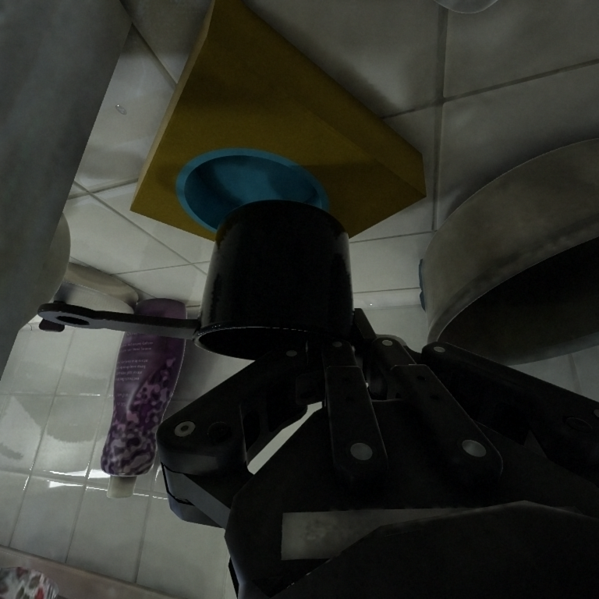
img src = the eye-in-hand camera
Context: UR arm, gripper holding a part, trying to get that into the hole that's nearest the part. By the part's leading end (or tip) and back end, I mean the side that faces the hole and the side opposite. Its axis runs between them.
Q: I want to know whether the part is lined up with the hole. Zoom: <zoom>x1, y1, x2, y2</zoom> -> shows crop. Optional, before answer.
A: <zoom>120, 110, 440, 430</zoom>
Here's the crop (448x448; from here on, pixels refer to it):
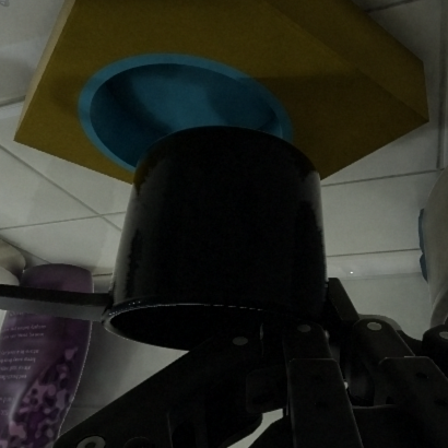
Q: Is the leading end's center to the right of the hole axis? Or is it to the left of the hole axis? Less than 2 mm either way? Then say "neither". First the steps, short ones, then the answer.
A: Leading end at [229, 179], hole at [188, 135]
Gap along the axis ≈ 18.1 mm
Pushed straight in, it lands at [232, 140]
Its miss has a component of 44.4 px right
Scale that way ≈ 2.5 px/mm
Offset = 44.4 / 2.5 = 17.8 mm
Answer: right
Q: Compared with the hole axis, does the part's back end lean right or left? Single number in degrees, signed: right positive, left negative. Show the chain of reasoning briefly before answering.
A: Leading end at [229, 179]
50 mm back along its center line: [220, 302]
If it were straight, that would be at [219, 302]
The difference has a component of 0.8 px right
At about 2.85 px/mm, that's 0.8 / 2.85 = 0.3 mm
Its back end leans asin(0.3 / 50) = 0° that way
Answer: 0
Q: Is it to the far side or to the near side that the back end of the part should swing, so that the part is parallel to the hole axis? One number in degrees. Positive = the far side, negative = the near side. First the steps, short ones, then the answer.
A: If it were straight, the part would be seen about 59° from end-on
It's seen about 58° from end-on
Its back end leans 59 - 58 = 1° to the near side, so its leading end points to the far side
Answer: +1
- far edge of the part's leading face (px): [221, 218]
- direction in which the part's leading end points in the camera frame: [0.04, -0.93, 0.36]
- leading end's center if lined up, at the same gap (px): [183, 175]
